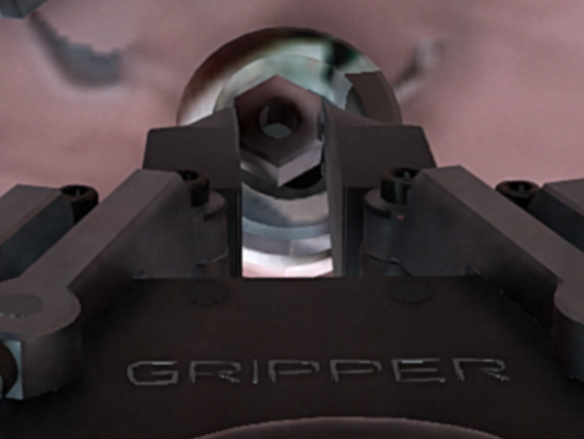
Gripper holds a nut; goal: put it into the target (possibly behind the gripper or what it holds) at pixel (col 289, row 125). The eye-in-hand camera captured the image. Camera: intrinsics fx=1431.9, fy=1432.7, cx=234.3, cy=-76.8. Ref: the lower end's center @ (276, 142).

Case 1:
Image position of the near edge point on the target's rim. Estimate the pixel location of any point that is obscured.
(286, 199)

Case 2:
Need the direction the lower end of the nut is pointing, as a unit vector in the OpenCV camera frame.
[0.01, 0.51, 0.86]

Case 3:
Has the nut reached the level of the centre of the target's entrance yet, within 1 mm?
Yes

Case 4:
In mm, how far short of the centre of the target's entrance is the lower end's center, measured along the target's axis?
0.2 mm

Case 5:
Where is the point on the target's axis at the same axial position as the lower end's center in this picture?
(289, 125)

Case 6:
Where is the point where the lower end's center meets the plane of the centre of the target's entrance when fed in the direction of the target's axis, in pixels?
(276, 142)

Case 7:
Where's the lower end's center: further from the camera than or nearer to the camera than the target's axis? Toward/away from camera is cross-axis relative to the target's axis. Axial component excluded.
Nearer

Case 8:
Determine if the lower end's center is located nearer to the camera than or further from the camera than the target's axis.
Nearer

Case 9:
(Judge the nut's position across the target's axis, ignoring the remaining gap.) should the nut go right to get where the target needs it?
yes

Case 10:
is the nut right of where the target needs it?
no

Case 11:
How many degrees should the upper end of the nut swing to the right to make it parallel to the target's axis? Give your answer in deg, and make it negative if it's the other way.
0
